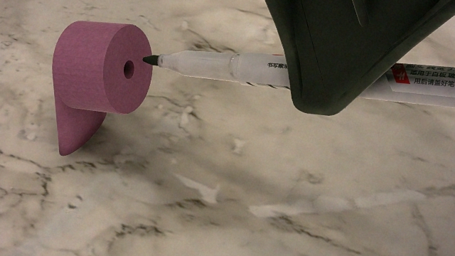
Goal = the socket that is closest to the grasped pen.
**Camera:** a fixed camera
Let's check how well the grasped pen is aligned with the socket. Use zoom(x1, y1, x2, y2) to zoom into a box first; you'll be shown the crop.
zoom(120, 0, 240, 120)
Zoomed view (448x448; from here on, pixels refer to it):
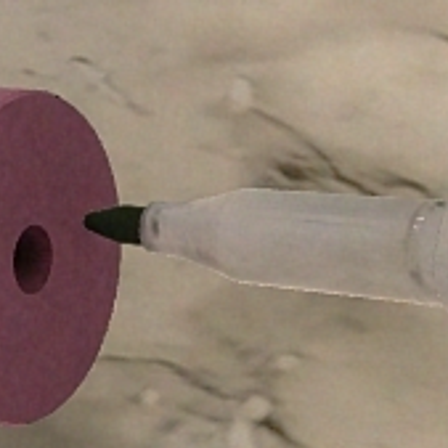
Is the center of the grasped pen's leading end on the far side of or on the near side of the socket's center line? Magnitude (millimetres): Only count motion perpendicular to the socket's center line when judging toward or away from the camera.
1.8 mm to the near side
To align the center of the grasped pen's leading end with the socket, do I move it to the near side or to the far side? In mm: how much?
1.8 mm to the far side
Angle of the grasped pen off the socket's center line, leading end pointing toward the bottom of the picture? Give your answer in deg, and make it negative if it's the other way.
0
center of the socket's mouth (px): (33, 259)
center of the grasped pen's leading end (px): (84, 220)
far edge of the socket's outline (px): (52, 261)
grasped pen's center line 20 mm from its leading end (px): (284, 239)
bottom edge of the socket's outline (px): (29, 294)
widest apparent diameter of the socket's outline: 70 px
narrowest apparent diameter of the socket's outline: 39 px
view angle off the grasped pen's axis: 57°
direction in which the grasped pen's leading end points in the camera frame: [-0.89, -0.11, 0.45]
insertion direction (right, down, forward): [-0.89, -0.11, 0.44]
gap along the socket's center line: 6.2 mm
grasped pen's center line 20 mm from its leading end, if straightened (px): (285, 239)
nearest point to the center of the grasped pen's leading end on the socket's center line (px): (91, 265)
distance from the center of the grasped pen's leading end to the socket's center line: 4.2 mm
